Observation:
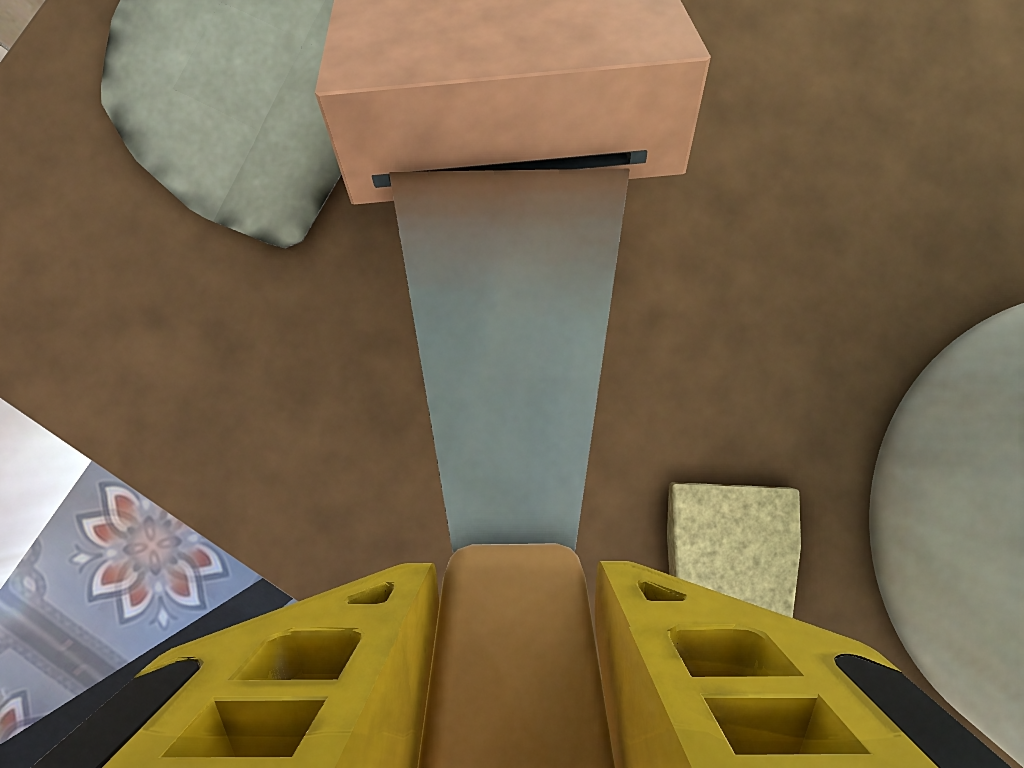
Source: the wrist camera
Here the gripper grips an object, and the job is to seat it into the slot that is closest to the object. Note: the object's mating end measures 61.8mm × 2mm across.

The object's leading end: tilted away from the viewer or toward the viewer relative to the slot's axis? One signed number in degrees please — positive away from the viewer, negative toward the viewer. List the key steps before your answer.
If it were straight, the object would be seen about 36° from end-on
It's seen about 36° from end-on
Its tail end leans 36 - 36 = 0°
=> 0
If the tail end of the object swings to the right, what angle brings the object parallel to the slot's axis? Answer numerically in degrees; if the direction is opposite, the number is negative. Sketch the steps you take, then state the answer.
Leading end at (509, 172)
50 mm back along its center line: (511, 320)
If it were straight, that would be at (527, 317)
The difference has a component of 15.9 px to the left
At about 4.75 px/mm, that's 15.9 / 4.75 = 3.3 mm
Its tail end leans asin(3.3 / 50) = 4° that way, so its leading end points to the right
=> 4
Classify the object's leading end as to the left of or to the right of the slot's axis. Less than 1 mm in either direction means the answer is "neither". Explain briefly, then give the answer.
Leading end at (509, 172), slot at (510, 169)
Gap along the axis ≈ 2.0 mm
Pushed straight in, it lands at (508, 167)
Its miss has a component of 1.0 px to the left
Scale that way ≈ 3.84 px/mm
Offset = 1.0 / 3.84 = 0.3 mm
=> neither
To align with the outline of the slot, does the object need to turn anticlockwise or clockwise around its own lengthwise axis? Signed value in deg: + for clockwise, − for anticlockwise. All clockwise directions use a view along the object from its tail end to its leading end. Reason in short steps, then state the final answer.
Across its leading end, its midline runs from (390, 174) to (628, 170)
Matched to the slot, that would run from (391, 178) to (629, 166)
So it's rolled about 2° clockwise
=> -2
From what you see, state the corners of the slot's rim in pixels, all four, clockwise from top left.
(387, 174), (631, 152), (629, 163), (390, 185)
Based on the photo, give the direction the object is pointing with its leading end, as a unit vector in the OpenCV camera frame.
[-0.01, -0.82, 0.57]
